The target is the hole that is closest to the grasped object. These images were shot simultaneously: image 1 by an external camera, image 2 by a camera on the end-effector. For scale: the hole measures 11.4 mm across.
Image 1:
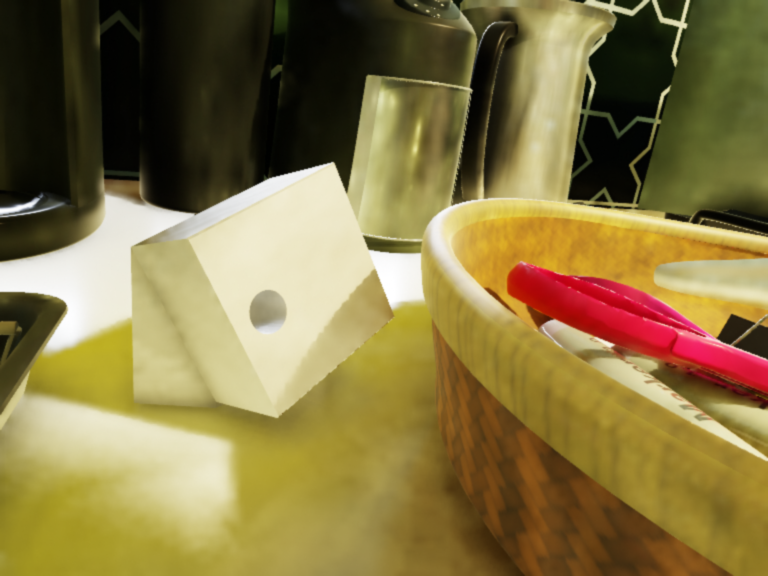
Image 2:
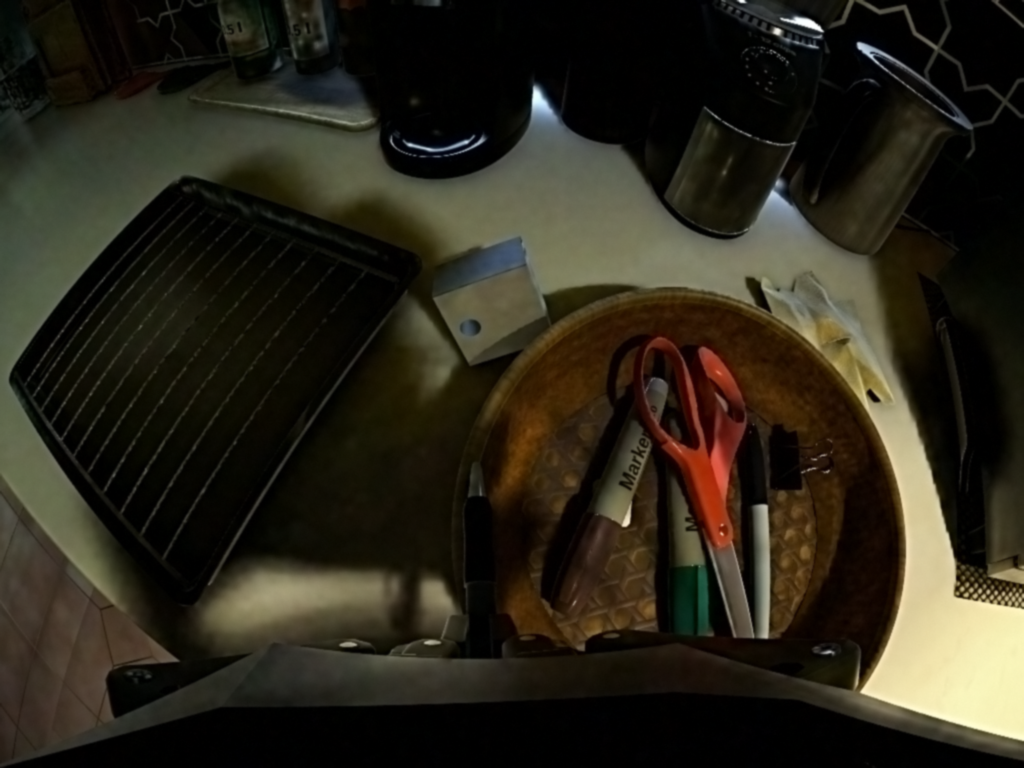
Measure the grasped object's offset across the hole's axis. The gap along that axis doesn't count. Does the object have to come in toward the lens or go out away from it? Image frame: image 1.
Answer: out
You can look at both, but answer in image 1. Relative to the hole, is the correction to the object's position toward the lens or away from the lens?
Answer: Away from the lens
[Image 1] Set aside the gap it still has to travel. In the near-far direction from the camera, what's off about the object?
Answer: It's too near the camera.
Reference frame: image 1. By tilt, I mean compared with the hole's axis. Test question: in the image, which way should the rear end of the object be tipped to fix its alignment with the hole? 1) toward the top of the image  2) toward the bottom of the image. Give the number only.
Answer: 1
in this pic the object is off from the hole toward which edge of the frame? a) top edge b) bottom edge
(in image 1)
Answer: a
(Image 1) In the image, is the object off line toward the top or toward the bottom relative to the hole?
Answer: Toward the top
